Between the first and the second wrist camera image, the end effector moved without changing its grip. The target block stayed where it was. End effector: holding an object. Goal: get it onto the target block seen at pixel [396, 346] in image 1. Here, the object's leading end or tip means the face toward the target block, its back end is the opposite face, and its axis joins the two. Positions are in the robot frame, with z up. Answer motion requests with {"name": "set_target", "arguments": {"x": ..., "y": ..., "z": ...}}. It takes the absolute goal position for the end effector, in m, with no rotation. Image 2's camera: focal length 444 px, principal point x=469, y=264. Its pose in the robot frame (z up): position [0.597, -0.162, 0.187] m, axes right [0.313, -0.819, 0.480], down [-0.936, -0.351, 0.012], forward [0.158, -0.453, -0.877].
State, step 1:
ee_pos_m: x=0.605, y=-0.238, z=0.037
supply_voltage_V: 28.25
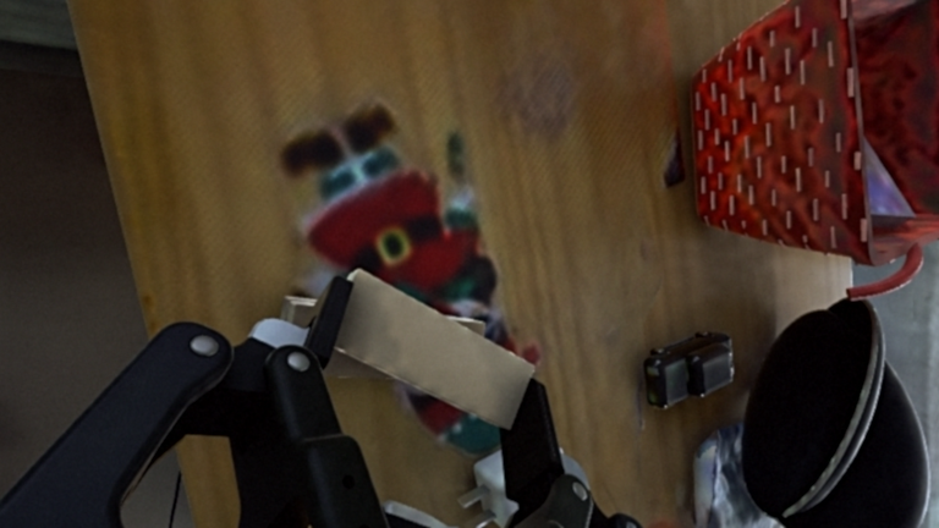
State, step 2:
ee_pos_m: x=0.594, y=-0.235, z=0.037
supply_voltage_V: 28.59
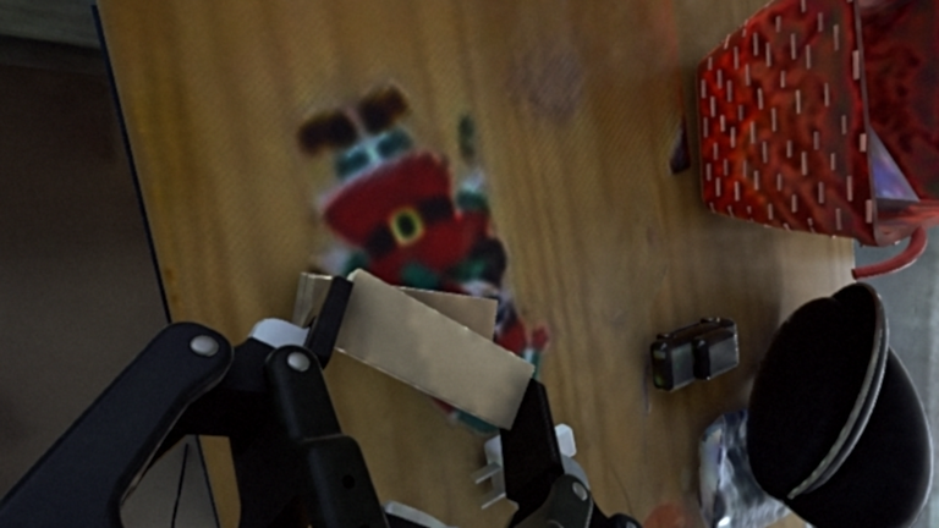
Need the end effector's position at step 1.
x=0.605, y=-0.238, z=0.037
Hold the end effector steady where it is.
{"name": "set_target", "arguments": {"x": 0.594, "y": -0.235, "z": 0.037}}
